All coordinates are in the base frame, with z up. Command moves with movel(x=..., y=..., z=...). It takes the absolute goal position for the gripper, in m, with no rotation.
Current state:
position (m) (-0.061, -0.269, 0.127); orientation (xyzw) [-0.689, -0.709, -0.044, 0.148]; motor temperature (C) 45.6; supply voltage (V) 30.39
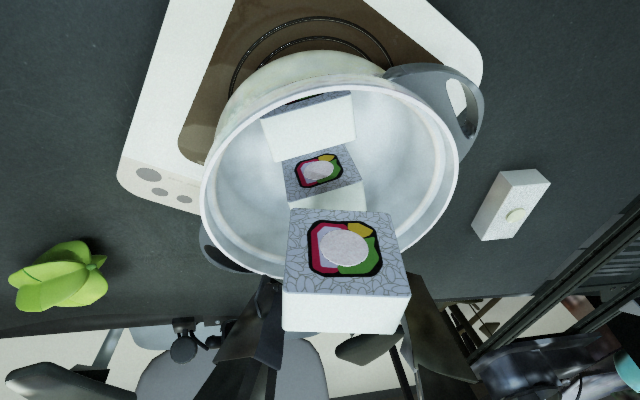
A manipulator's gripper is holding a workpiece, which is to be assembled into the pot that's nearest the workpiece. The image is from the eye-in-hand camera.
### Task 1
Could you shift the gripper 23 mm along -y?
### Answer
movel(x=-0.061, y=-0.292, z=0.127)
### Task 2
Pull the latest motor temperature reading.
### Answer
45.6 C
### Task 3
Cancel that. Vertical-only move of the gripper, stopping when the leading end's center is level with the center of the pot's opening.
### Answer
movel(x=-0.061, y=-0.269, z=0.108)
